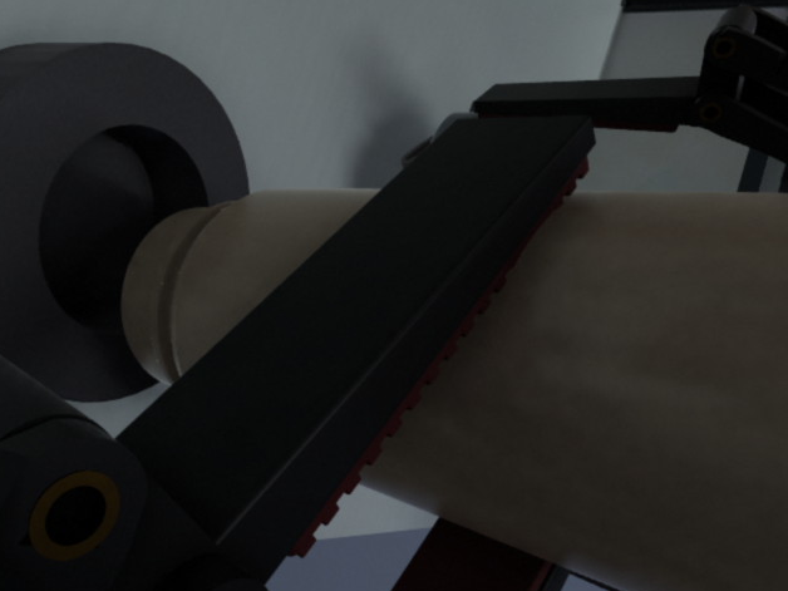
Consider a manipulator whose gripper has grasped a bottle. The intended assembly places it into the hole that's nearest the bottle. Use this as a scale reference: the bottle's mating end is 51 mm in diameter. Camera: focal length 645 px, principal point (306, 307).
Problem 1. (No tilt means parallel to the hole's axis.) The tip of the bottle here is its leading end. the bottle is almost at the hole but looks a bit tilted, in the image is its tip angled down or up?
its tip is angled down.
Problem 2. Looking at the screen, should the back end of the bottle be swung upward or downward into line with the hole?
downward
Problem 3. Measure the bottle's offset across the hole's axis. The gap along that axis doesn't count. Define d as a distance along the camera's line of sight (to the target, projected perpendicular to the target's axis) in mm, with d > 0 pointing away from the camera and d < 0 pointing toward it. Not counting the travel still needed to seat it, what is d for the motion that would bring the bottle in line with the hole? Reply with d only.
-13.2
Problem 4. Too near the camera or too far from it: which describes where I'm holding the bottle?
Too far from it.
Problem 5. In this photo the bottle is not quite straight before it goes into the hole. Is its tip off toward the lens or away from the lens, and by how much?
Away from the lens, 9°
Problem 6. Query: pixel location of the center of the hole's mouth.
(134, 233)
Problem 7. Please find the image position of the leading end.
(200, 298)
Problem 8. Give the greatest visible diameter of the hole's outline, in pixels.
212 px
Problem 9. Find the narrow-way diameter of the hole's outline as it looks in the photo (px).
168 px
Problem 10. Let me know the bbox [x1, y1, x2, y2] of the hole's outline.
[38, 125, 209, 334]
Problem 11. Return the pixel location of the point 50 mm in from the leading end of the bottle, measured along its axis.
(349, 328)
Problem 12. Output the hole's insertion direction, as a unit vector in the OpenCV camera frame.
[-0.80, -0.22, 0.55]
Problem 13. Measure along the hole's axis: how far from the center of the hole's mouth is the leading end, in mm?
15.7 mm
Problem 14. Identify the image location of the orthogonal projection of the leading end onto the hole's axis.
(177, 243)
